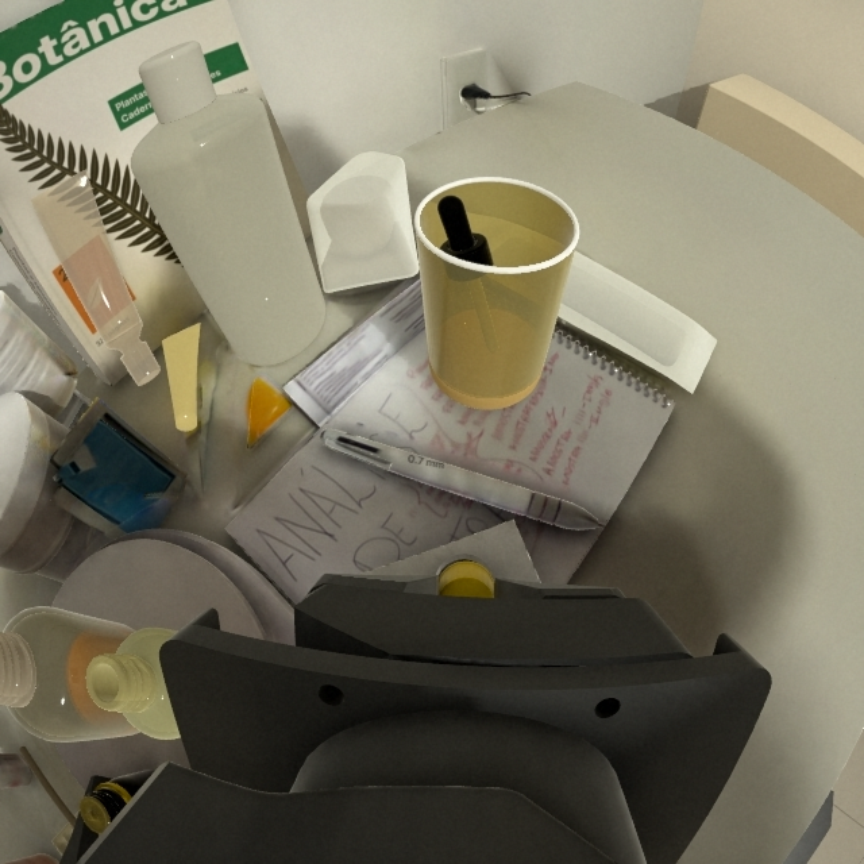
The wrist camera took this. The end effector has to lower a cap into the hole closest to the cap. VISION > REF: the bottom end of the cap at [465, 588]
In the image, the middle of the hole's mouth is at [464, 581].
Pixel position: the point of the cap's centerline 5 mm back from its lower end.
[465, 592]
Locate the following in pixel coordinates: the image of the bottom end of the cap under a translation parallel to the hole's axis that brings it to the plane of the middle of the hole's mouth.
[465, 590]
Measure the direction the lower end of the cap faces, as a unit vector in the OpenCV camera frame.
[0.07, 0.05, 1.00]
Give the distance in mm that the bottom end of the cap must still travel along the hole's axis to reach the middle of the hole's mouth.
Hard to tell when looking along the axis: probably 0 to 18 mm. A side view would help.
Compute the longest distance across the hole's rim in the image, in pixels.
58 px
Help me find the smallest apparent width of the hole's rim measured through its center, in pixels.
56 px
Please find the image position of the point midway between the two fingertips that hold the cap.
[465, 593]
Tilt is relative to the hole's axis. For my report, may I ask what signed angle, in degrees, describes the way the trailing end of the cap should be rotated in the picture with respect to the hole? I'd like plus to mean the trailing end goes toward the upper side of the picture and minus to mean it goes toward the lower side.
+24°
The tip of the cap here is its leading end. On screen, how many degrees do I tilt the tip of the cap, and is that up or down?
24°, down
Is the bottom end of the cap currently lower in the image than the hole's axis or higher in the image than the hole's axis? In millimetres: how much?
Lower, 3.6 mm
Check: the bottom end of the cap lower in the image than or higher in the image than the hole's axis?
Lower
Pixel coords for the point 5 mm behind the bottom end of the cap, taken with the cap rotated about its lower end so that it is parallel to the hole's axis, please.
[466, 586]
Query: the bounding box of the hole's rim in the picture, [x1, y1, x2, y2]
[435, 554, 492, 610]
